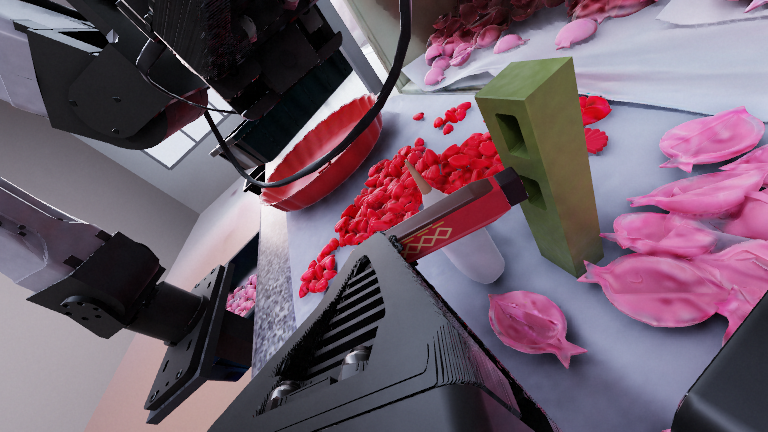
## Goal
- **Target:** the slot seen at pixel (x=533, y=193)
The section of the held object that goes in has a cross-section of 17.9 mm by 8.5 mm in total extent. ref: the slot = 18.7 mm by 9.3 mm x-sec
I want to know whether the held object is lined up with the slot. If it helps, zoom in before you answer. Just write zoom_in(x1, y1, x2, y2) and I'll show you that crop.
zoom_in(350, 110, 620, 380)
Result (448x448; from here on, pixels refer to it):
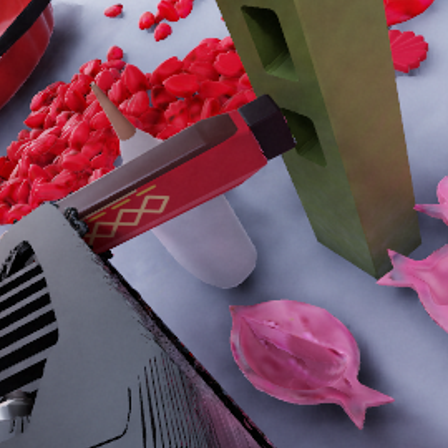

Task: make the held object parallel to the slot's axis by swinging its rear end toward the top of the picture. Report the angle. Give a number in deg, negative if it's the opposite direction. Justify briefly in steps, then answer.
Leading end at [283, 119]
50 mm back along its center line: [96, 218]
If it were straight, that would be at [115, 268]
The difference has a component of 54.6 px toward the top of the picture
At about 4.12 px/mm, that's 54.6 / 4.12 = 13.3 mm
Its rear end leans asin(13.3 / 50) = 15° that way, so its leading end points toward the bottom of the picture
Final answer: -15

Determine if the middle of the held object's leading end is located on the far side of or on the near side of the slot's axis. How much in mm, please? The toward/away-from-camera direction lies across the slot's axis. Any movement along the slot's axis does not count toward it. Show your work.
Leading end at [283, 119], slot at [304, 138]
Gap along the axis ≈ 4.9 mm
Pushed straight in, it lands at [299, 104]
Its miss has a component of 23.1 px to the near side
Scale that way ≈ 2.02 px/mm
Offset = 23.1 / 2.02 = 11.4 mm
Final answer: 11.4 mm to the near side

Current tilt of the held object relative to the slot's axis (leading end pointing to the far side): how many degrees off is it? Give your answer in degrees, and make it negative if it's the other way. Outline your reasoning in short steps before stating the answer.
If it were straight, the held object would be seen about 66° from end-on
It's seen about 83° from end-on
Its rear end leans 83 - 66 = 17° to the far side, so its leading end points to the near side
Final answer: -17

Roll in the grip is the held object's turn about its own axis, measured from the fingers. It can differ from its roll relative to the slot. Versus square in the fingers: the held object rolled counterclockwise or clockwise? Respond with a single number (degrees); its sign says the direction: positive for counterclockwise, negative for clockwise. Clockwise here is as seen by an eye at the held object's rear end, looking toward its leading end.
-9

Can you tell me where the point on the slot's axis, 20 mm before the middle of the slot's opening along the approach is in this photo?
[242, 192]

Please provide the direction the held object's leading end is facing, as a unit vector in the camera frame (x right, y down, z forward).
[0.80, -0.48, -0.36]

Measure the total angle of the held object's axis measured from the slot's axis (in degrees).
22
